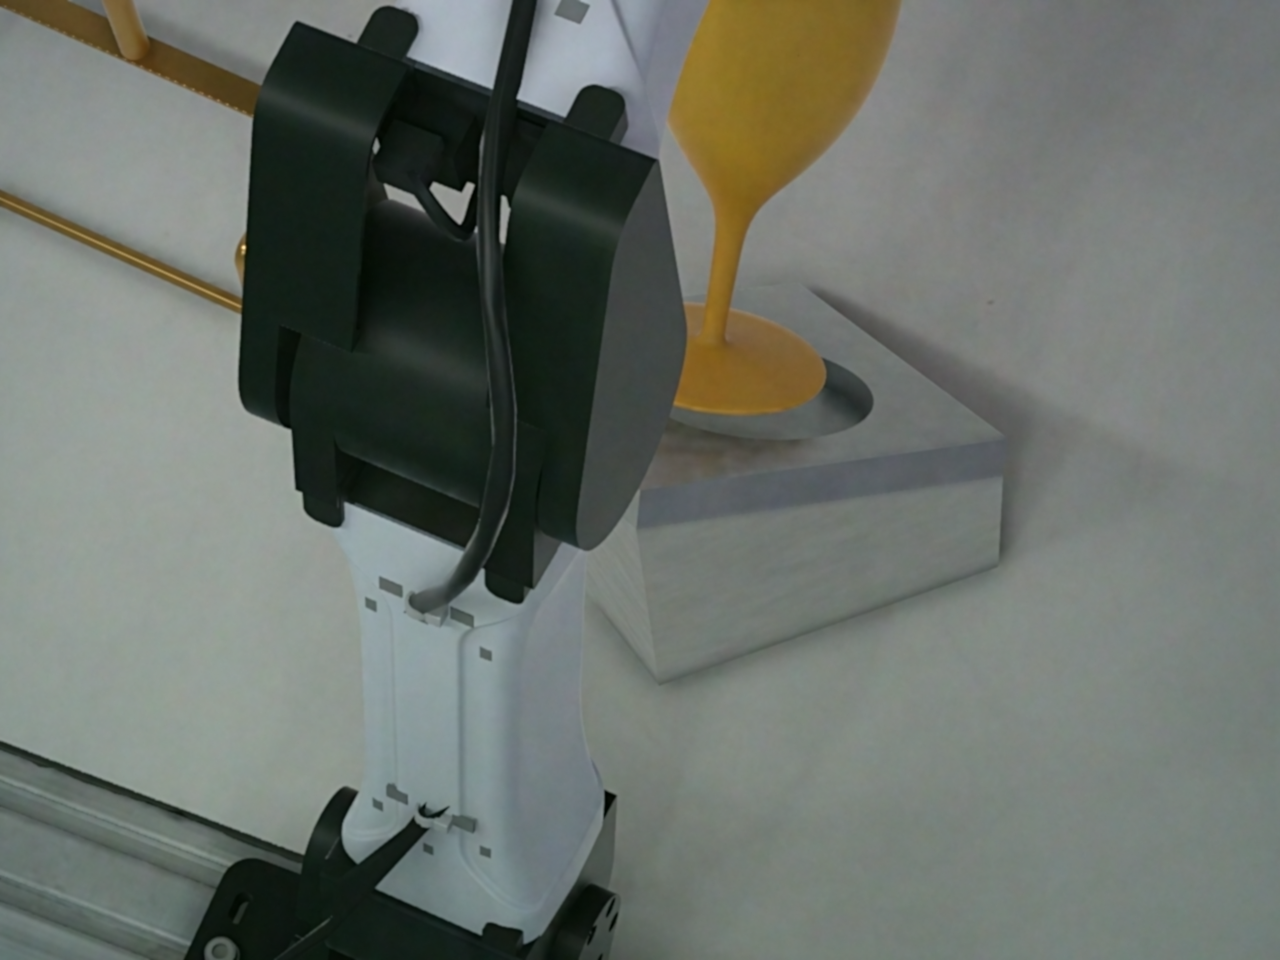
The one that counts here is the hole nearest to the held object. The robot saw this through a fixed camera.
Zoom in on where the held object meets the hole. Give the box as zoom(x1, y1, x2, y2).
zoom(340, 0, 1040, 700)
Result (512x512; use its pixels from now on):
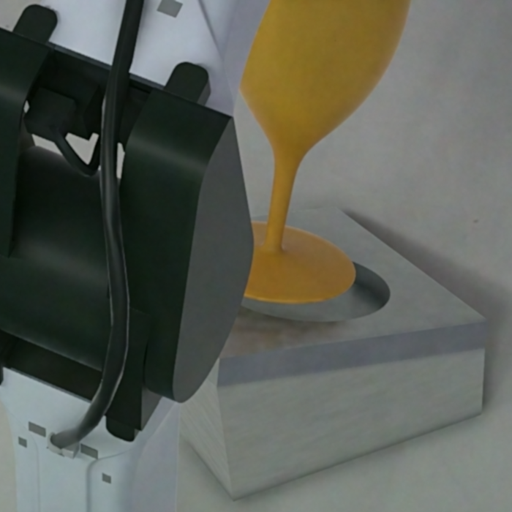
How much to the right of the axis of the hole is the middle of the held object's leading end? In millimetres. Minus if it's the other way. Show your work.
Leading end at (269,263), hole at (301,284)
Gap along the axis ≈ 10.9 mm
Pushed straight in, it lands at (266,286)
Its miss has a component of 34.5 px left
Scale that way ≈ 2.26 px/mm
Offset = 34.5 / 2.26 = 15.3 mm
Answer: -15.3
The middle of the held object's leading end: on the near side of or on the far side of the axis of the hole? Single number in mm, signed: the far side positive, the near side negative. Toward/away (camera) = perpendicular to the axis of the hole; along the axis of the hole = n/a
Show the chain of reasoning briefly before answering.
Leading end at (269,263), hole at (301,284)
Gap along the axis ≈ 10.9 mm
Pushed straight in, it lands at (266,286)
Its miss has a component of 5.4 px to the near side
Scale that way ≈ 0.89 px/mm
Offset = 5.4 / 0.89 = 6.1 mm
Answer: -6.1
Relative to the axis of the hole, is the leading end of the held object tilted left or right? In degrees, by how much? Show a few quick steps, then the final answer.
Leading end at (269,263)
50 mm back along its center line: (286,160)
If it were straight, that would be at (280,157)
The difference has a component of 6.4 px right
At about 2.32 px/mm, that's 6.4 / 2.32 = 2.8 mm
Its back end leans asin(2.8 / 50) = 3° that way, so its leading end points left
Answer: 3° left
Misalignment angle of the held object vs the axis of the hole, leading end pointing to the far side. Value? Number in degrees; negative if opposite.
3
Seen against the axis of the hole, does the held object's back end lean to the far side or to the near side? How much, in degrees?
3° to the near side
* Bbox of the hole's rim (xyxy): [213, 249, 390, 321]
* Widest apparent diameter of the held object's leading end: 172 px
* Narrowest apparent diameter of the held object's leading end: 75 px
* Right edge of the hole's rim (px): (390,294)
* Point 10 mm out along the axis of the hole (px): (304,263)
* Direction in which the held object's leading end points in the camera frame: [-0.14, 0.87, 0.46]
